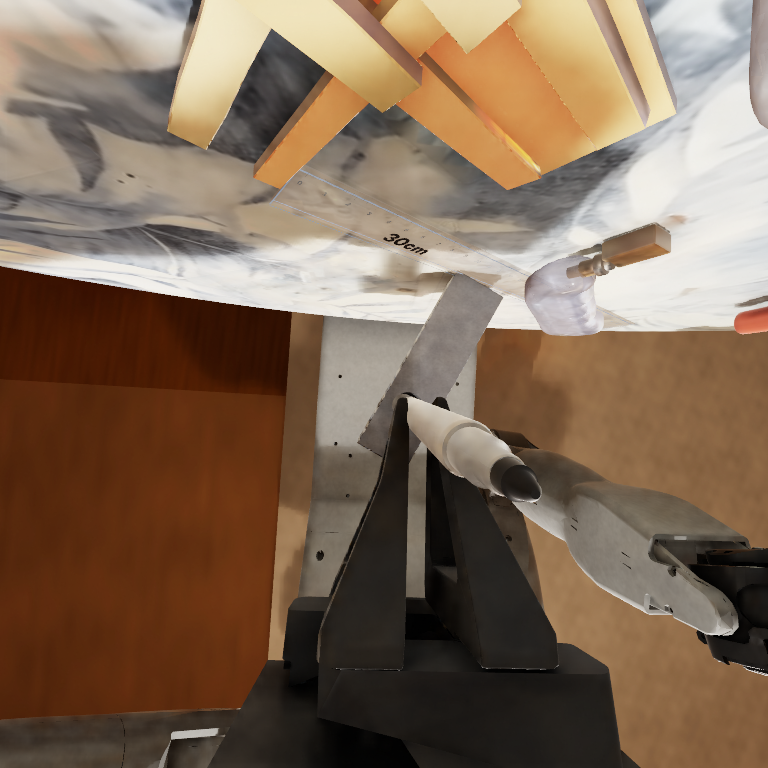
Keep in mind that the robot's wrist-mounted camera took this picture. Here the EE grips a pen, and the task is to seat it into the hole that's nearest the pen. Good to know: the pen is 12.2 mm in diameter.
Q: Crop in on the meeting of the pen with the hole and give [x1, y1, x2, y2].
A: [340, 370, 440, 470]
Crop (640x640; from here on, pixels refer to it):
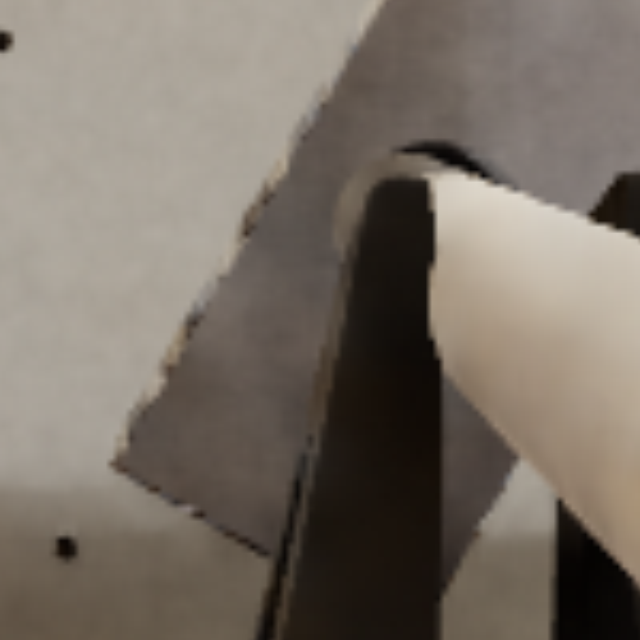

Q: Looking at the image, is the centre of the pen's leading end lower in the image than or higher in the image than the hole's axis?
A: Higher

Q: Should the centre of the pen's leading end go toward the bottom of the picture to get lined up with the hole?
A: Yes

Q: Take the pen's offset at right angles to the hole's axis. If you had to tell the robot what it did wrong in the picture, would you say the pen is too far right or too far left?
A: I'd say it's too far left.

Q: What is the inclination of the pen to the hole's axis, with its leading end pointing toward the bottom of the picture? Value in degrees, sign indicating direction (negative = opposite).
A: -2

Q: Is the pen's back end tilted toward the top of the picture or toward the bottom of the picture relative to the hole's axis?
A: Down

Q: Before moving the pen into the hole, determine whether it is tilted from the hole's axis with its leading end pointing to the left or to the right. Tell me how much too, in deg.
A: Left, 1°
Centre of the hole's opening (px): (434,241)
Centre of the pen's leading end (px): (401,224)
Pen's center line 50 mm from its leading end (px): (491,285)
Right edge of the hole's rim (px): (533,241)
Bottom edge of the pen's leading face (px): (401,293)
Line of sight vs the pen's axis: 8°

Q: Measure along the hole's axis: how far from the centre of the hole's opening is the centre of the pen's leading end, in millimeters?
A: Hard to tell when looking along the axis: roughly 4 to 25 mm. A look from the side would settle it.
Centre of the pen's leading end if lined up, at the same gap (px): (447,246)
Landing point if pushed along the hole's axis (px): (391,220)
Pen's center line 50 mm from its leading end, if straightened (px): (476,251)
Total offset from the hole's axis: 4 mm
